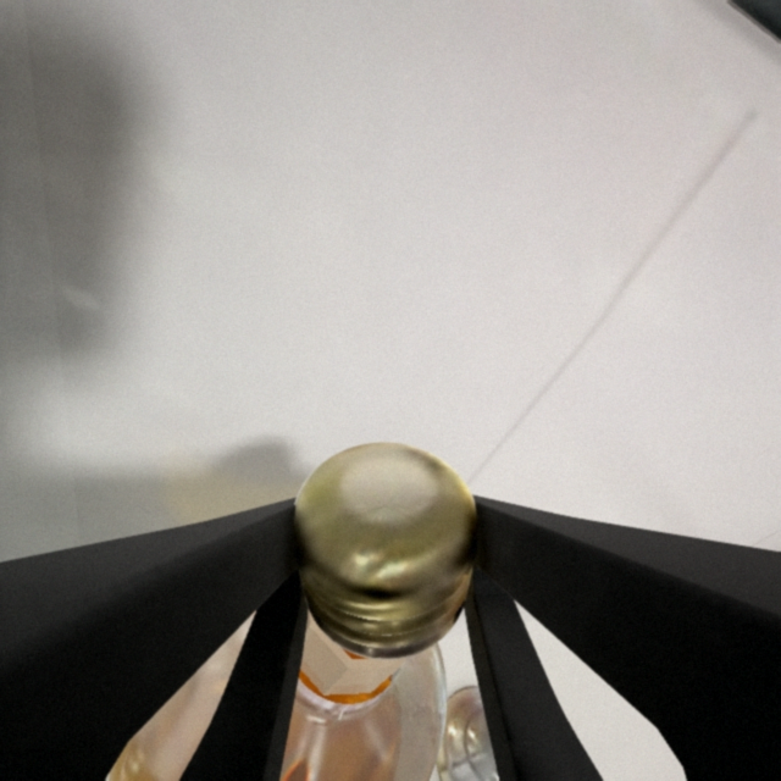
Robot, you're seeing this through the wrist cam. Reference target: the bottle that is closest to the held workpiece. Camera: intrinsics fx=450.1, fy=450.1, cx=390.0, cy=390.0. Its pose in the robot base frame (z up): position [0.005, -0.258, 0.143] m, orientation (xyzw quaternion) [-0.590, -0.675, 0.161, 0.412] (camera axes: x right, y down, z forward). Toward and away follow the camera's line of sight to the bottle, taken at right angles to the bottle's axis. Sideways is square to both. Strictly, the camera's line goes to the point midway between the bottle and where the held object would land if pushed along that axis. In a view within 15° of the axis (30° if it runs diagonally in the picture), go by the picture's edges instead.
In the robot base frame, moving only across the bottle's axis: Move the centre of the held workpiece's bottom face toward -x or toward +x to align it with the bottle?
+x

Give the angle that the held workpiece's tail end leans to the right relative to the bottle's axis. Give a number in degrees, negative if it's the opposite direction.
-16.3

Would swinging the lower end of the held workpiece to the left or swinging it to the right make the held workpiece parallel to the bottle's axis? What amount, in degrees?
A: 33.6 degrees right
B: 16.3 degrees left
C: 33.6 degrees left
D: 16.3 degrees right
B

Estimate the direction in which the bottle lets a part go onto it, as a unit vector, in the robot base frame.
[0.00, 0.00, -1.00]

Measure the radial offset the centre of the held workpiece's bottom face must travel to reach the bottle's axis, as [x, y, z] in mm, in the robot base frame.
[2.3, -0.4, 0.0]

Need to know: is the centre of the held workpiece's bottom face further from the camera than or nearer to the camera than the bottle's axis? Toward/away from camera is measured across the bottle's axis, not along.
further

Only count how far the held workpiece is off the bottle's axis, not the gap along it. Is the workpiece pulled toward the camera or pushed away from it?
pushed

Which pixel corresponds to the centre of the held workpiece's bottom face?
[385, 569]

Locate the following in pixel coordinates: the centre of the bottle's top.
[369, 600]

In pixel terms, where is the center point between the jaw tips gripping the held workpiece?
[385, 528]

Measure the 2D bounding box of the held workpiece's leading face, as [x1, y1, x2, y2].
[302, 501, 468, 659]

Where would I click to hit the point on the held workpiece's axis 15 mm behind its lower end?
[388, 520]

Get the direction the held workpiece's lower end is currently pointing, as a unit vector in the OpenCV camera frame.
[-0.03, 0.76, 0.65]

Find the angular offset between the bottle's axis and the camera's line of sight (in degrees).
30.2 degrees

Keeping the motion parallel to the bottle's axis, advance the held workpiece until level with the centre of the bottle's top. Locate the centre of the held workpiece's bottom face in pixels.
[371, 588]

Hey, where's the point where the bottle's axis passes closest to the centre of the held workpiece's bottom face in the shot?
[384, 582]
